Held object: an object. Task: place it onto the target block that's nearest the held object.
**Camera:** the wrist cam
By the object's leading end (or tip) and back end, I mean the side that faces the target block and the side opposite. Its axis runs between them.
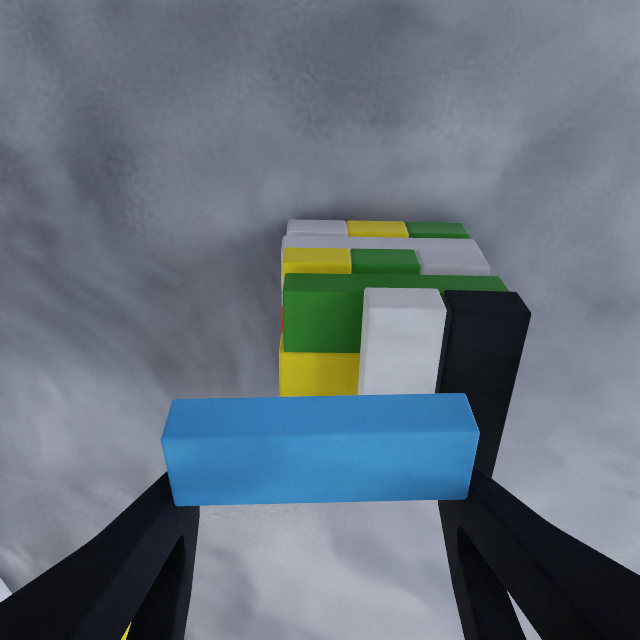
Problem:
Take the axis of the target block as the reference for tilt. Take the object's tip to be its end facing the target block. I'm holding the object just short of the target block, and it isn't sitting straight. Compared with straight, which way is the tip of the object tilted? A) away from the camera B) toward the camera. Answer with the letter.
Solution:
B

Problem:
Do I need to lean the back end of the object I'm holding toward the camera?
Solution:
Yes.

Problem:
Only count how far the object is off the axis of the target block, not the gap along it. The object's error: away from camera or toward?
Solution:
Toward the camera.

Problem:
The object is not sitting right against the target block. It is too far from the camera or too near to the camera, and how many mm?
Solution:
Too near to the camera, by 12.3 mm.
